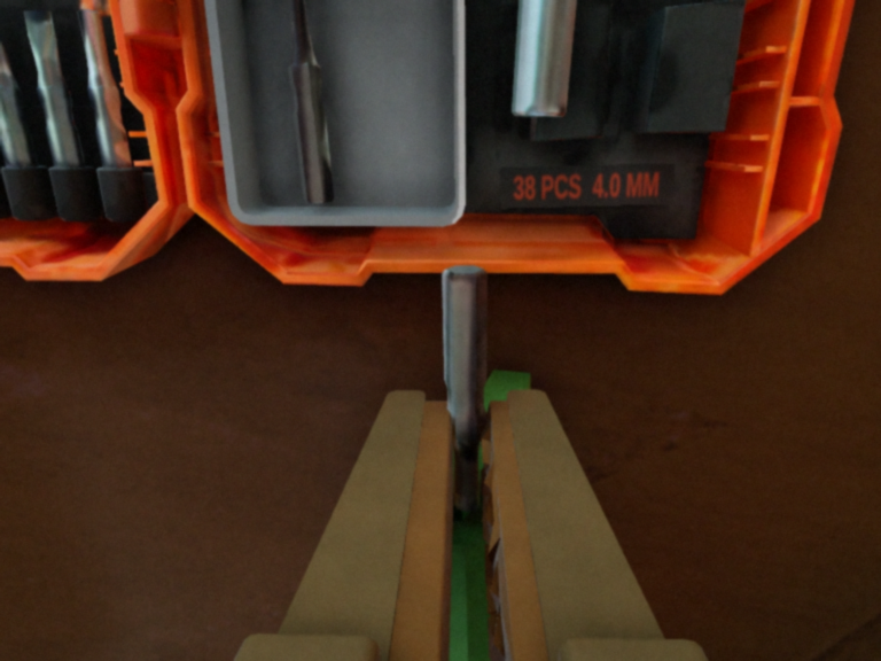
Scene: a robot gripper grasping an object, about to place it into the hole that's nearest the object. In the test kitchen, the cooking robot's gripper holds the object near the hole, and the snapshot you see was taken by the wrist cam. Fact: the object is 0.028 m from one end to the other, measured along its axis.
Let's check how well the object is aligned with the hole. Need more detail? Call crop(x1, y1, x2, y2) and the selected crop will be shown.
crop(260, 240, 610, 590)
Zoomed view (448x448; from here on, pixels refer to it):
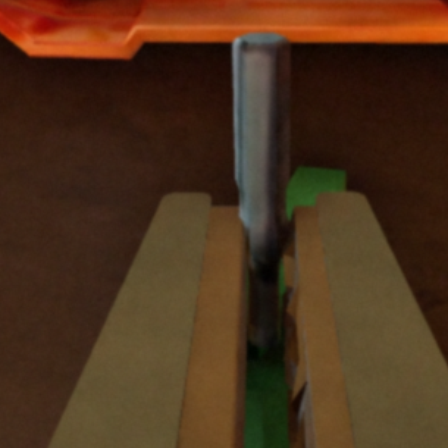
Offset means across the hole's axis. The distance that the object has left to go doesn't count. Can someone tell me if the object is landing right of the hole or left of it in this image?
It's landing right of it.
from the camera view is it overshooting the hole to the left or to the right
to the right
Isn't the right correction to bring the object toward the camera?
No
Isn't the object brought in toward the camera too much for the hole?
Yes
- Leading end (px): (264, 340)
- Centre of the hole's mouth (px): (242, 341)
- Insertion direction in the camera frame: [0.04, 0.94, 0.34]
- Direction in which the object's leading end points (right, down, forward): [0.02, 0.94, 0.33]
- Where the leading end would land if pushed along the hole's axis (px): (264, 362)
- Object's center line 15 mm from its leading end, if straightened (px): (260, 190)
